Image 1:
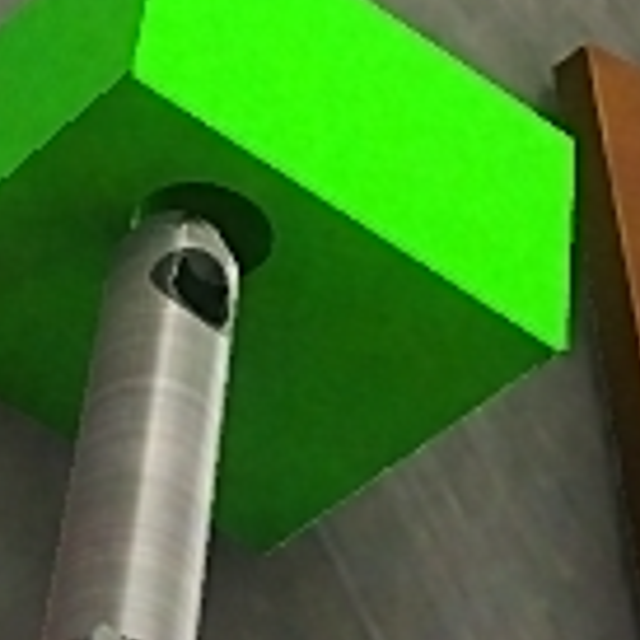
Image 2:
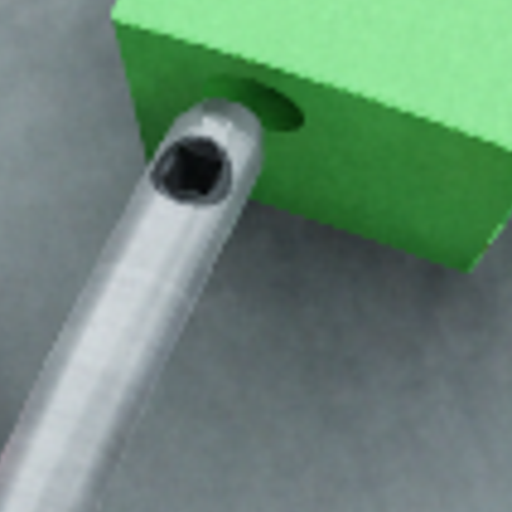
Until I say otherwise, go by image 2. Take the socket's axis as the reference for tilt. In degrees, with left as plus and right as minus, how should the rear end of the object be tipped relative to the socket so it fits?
-5°

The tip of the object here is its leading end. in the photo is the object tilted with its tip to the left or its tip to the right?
right

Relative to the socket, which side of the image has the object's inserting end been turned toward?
Right

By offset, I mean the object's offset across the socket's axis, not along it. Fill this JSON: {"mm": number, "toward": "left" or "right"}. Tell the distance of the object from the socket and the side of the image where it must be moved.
{"mm": 1, "toward": "right"}

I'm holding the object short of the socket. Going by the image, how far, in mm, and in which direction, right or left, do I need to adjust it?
1 mm, right

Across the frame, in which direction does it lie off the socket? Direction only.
left

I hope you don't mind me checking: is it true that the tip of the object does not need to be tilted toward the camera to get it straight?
No

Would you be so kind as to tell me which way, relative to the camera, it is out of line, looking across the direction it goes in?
Away from the camera
